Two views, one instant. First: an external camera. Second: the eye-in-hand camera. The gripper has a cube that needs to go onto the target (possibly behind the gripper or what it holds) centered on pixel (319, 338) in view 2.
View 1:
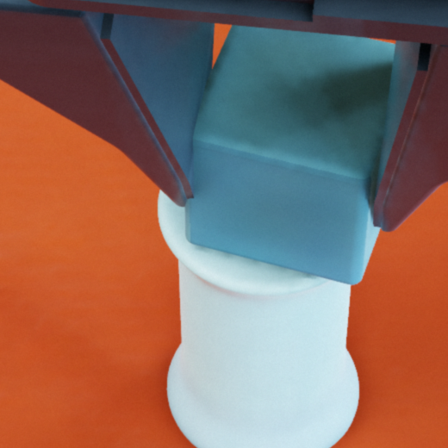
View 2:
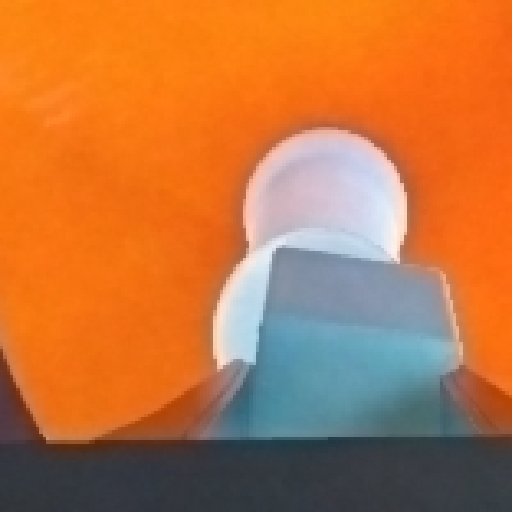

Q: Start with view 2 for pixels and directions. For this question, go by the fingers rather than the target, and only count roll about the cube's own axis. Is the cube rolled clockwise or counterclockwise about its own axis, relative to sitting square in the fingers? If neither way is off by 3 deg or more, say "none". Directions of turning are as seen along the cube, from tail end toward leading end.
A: Clockwise
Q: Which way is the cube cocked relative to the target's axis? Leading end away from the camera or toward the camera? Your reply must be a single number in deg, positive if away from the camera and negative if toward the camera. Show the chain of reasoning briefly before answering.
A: Leading end at (347, 341)
20 mm back along its center line: (348, 418)
If it were straight, that would be at (348, 421)
The difference has a component of 3.6 px toward the camera
At about 8.72 px/mm, that's 3.6 / 8.72 = 0.4 mm
Its tail end leans asin(0.4 / 20) = 1° that way, so its leading end points away from the camera
Answer: +1
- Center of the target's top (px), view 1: (266, 200)
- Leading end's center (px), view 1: (295, 202)
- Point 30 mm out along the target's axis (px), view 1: (270, 53)
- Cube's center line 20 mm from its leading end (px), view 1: (300, 104)
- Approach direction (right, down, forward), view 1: [0.13, 0.58, 0.80]
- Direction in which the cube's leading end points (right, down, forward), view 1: [0.13, 0.60, 0.79]
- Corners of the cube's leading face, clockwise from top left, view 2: (274, 241), (446, 267), (422, 443), (247, 415)
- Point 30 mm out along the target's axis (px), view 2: (313, 468)
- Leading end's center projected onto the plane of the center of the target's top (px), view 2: (347, 339)
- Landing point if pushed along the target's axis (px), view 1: (295, 204)
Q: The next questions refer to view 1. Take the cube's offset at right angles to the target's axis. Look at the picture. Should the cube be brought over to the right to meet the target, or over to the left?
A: left
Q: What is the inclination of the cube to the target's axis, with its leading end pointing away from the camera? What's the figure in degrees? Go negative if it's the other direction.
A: -1
